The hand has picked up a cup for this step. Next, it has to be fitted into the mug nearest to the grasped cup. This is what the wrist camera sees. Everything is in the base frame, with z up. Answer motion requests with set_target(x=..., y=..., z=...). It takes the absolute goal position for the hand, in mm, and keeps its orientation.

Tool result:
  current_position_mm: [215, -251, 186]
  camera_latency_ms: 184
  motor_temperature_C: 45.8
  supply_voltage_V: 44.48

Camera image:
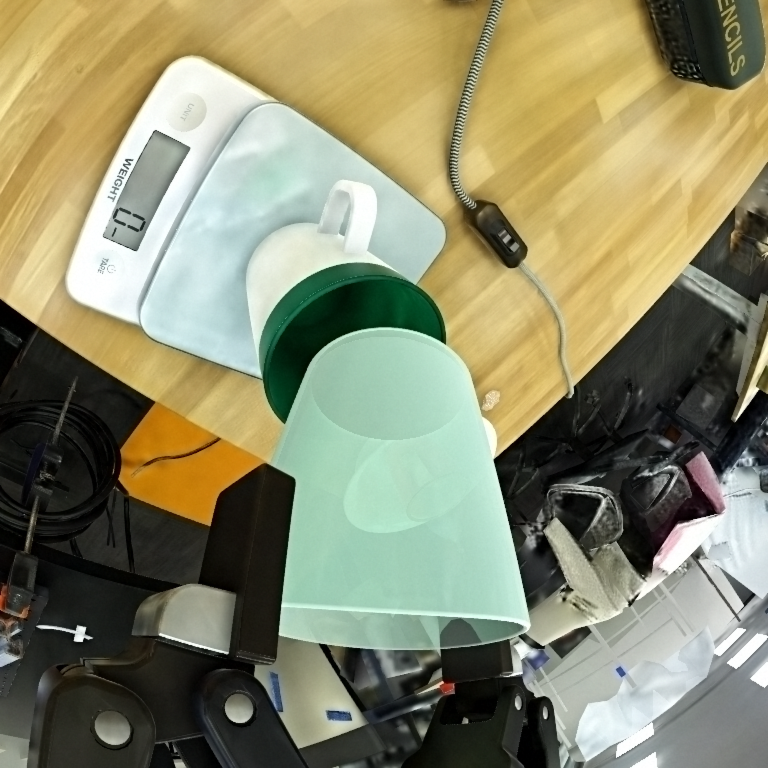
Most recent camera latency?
184 ms

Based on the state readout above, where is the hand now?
[215, -251, 186]
